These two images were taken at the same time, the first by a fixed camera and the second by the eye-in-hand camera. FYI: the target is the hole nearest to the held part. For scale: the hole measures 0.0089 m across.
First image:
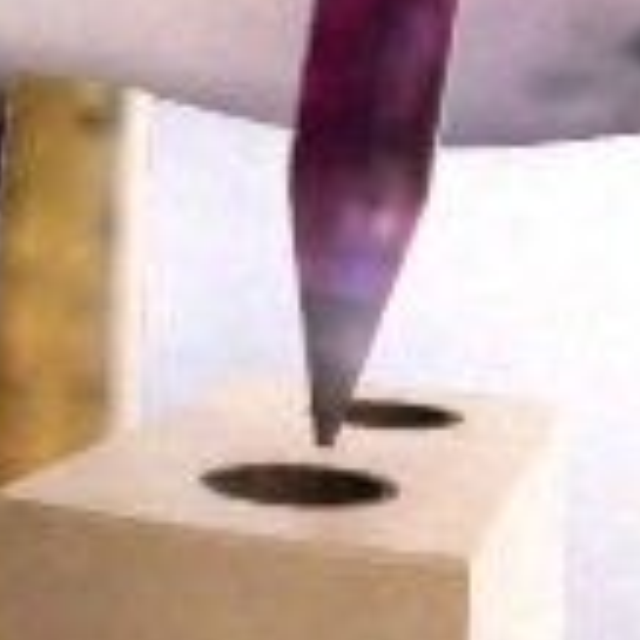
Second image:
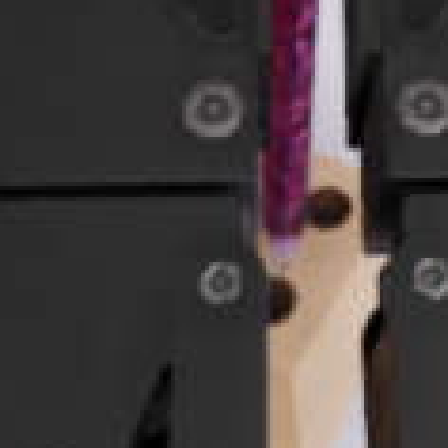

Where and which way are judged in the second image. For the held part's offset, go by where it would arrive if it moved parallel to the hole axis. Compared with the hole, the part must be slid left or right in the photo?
Left
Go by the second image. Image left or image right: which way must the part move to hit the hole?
Image left
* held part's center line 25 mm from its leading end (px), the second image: (285, 183)
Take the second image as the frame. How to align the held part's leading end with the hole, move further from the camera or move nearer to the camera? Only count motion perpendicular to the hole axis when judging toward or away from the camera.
nearer
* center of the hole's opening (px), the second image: (268, 300)
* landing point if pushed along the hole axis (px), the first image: (323, 463)
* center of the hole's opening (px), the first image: (300, 484)
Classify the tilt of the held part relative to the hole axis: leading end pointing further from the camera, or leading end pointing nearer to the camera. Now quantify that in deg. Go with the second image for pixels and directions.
3° further
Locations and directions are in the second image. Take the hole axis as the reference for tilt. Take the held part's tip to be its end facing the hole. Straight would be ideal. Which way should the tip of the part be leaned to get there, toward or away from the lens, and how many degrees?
Toward the lens, 3°
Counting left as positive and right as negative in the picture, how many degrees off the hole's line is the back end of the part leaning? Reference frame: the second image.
-5°
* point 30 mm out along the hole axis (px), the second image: (254, 186)
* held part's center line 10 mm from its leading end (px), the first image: (346, 272)
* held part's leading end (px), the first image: (324, 446)
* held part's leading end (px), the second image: (283, 271)
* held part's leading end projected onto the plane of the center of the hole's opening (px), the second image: (283, 275)
